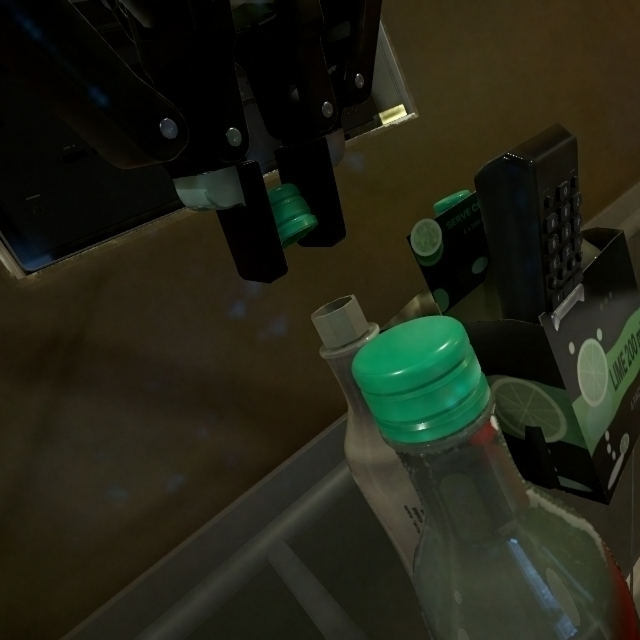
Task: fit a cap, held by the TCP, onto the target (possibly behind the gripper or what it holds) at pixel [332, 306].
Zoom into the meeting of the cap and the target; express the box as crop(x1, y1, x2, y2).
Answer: crop(230, 190, 410, 370)
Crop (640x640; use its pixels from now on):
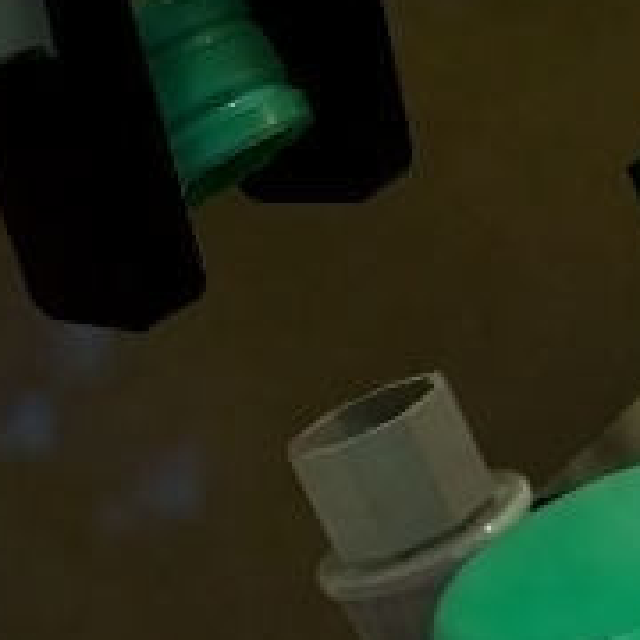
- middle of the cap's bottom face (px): (209, 184)
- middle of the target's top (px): (365, 414)
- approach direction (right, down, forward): [0.44, 0.87, 0.23]
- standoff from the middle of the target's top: 30.1 mm
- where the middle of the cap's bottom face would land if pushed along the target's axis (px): (337, 443)
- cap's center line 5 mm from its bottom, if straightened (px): (186, 139)
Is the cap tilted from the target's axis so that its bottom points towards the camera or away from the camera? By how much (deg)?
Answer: towards, 8°
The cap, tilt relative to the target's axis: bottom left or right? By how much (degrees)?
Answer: right, 5°
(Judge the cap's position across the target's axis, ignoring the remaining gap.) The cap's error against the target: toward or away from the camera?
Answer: Toward
